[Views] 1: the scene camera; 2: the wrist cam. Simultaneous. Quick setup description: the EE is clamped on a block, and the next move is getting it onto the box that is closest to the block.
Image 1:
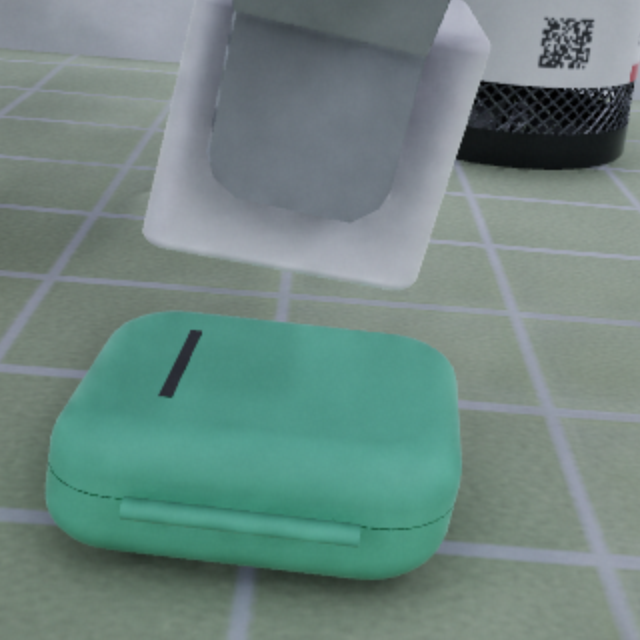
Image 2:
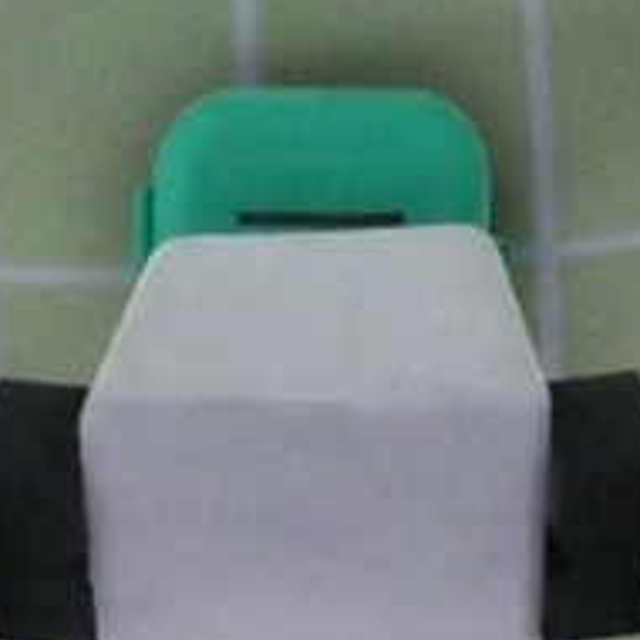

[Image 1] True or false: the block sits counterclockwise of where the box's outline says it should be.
True.
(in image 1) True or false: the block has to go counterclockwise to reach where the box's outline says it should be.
False.
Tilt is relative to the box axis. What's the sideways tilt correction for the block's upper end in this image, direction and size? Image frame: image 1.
Left, 5°
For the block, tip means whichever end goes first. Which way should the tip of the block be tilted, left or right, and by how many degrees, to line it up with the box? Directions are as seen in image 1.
Right, 5 degrees
